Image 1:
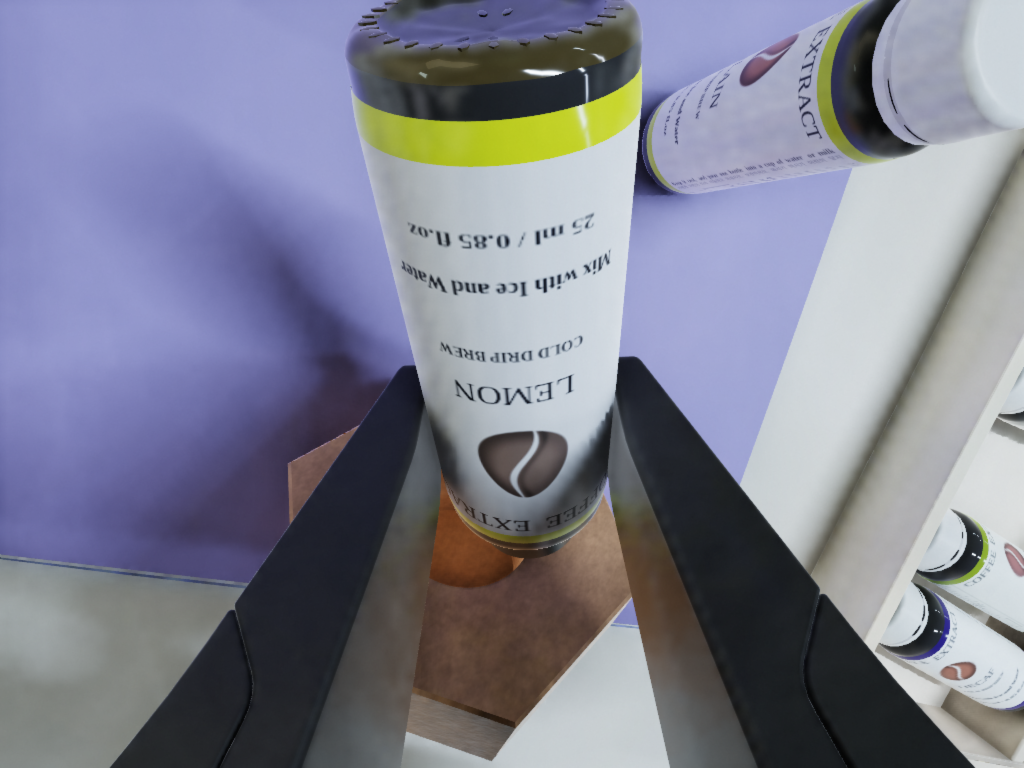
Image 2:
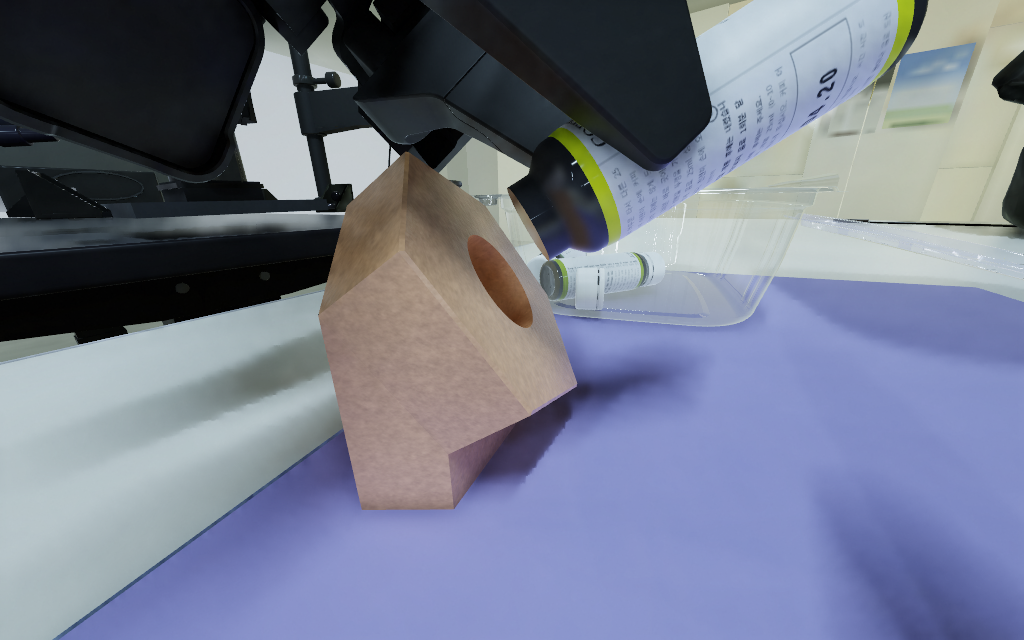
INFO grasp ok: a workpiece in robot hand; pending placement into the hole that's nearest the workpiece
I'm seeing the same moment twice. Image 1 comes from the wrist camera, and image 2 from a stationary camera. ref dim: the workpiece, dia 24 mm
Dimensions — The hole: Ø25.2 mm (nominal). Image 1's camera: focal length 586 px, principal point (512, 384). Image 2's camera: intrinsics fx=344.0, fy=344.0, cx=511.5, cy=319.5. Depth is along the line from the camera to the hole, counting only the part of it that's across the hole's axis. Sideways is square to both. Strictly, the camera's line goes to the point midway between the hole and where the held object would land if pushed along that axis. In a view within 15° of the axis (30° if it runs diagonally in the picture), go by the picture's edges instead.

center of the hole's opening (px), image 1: (464, 521)
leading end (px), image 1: (529, 512)
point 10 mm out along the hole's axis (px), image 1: (473, 489)
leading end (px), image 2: (528, 225)
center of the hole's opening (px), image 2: (502, 280)
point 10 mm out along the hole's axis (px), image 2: (538, 257)
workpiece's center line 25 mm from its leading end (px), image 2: (639, 155)
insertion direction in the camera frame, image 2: [-0.81, 0.48, 0.34]
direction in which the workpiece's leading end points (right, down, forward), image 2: [-0.85, 0.52, 0.08]
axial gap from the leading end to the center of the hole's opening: 13.3 mm
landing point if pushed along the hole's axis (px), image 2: (476, 261)
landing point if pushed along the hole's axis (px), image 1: (512, 553)
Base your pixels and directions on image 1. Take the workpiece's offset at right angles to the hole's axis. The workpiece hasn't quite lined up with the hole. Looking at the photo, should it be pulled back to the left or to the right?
It should be pulled back to the left.
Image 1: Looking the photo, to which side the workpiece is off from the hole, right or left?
Right
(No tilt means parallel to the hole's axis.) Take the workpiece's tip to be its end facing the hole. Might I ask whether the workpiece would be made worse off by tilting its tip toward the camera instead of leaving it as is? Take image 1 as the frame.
No
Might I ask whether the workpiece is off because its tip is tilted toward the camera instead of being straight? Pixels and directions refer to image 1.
No
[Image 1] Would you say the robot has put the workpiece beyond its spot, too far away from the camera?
No
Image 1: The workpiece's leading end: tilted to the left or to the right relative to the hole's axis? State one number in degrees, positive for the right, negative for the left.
15
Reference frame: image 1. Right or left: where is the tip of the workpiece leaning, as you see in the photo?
right
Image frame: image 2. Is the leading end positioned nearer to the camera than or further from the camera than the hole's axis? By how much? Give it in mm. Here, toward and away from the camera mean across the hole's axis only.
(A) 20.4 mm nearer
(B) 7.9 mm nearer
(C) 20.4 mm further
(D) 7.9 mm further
B
